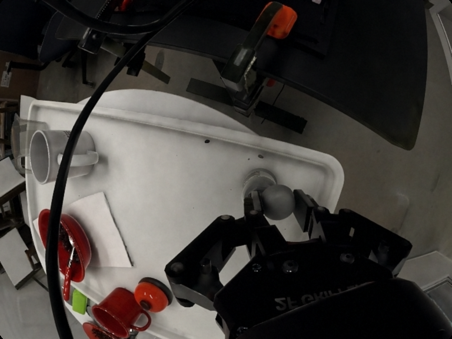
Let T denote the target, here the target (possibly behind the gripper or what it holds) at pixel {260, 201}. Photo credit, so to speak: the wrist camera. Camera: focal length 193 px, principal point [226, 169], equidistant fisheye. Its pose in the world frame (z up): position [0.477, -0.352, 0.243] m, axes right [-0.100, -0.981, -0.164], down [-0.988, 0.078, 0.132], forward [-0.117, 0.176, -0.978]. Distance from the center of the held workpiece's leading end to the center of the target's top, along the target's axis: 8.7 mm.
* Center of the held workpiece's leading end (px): [276, 200]
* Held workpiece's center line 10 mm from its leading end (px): [279, 206]
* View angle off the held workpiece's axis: 33°
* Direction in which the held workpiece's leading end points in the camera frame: [0.05, -0.38, 0.92]
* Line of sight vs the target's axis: 17°
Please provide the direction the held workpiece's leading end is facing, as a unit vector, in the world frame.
[0.26, 0.08, -0.96]
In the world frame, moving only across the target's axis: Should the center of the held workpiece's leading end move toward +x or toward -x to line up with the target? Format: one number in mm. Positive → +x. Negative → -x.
-2.1
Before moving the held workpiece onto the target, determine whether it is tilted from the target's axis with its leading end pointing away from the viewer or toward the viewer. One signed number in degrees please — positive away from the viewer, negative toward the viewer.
-15
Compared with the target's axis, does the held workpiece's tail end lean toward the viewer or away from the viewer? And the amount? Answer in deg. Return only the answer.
Away, 15°
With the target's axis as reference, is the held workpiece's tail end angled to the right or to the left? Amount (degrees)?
Right, 3°
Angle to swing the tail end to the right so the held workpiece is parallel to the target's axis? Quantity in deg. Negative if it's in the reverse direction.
-3
